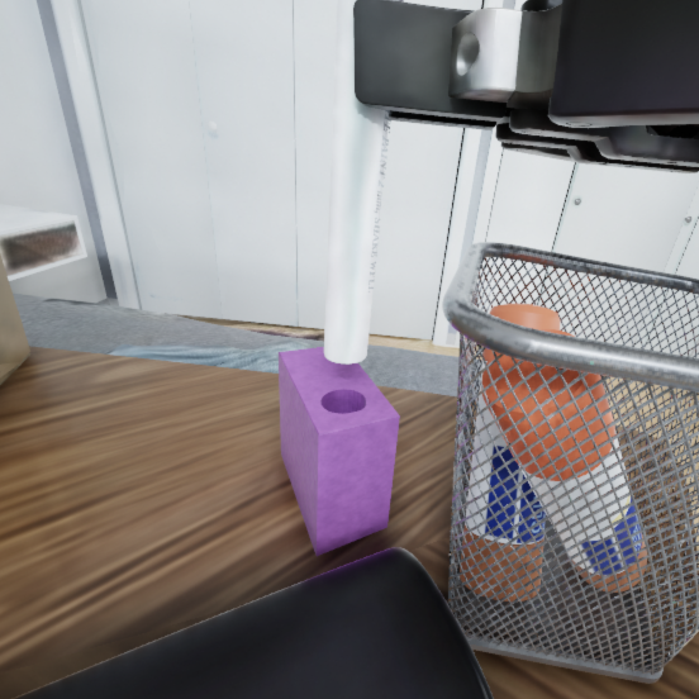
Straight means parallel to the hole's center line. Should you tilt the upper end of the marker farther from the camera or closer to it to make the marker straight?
closer
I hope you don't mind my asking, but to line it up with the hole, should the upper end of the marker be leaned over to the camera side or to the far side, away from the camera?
Camera side
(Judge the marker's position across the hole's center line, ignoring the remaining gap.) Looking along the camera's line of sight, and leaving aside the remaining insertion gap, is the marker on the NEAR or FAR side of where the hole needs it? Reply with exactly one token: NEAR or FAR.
FAR
